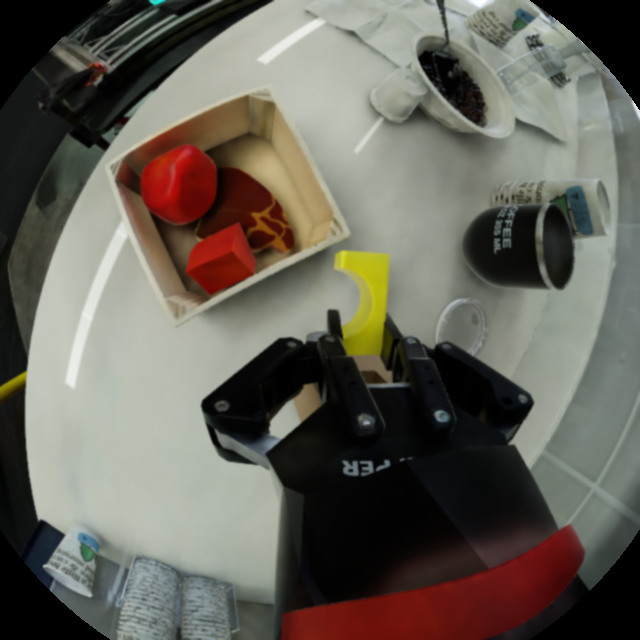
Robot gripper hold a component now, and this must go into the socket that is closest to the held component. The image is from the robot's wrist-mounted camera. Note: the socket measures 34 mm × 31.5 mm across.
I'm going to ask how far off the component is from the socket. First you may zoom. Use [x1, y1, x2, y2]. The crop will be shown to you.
[240, 220, 470, 450]
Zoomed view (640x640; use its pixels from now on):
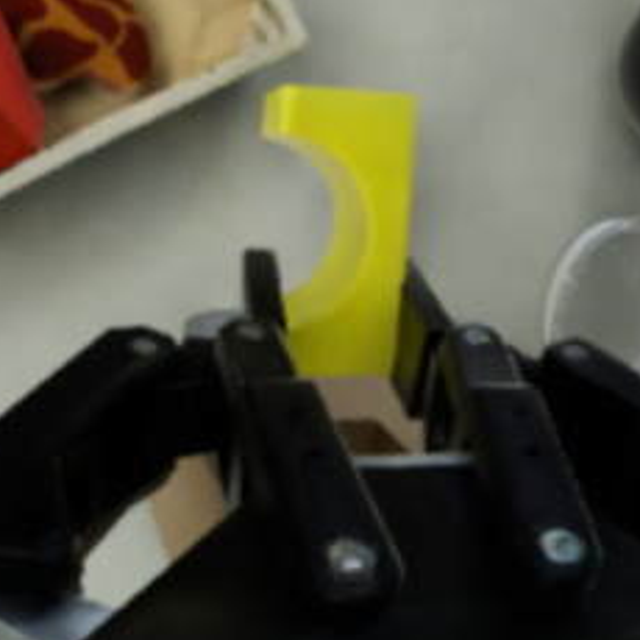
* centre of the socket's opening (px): (346, 445)
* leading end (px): (323, 358)
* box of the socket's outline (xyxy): [268, 418, 420, 478]
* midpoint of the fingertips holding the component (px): (322, 291)
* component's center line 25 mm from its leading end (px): (331, 253)
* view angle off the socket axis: 68 degrees
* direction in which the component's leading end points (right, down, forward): [-0.05, 0.99, 0.15]
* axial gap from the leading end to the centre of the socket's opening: 22 mm
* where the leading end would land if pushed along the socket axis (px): (313, 444)

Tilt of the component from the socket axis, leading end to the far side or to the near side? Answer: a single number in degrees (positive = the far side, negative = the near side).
-1

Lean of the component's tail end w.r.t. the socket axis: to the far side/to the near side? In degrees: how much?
1 degree to the far side

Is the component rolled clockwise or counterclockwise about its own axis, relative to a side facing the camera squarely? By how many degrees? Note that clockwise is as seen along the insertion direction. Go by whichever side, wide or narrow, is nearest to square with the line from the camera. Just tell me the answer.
12 degrees counterclockwise

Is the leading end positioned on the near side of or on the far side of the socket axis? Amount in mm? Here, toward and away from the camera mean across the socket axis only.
2 mm to the near side

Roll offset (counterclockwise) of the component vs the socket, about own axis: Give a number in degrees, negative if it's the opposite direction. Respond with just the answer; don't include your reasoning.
-11

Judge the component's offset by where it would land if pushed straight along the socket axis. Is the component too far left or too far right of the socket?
left

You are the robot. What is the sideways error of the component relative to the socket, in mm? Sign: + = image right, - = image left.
-8 mm
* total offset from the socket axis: 9 mm
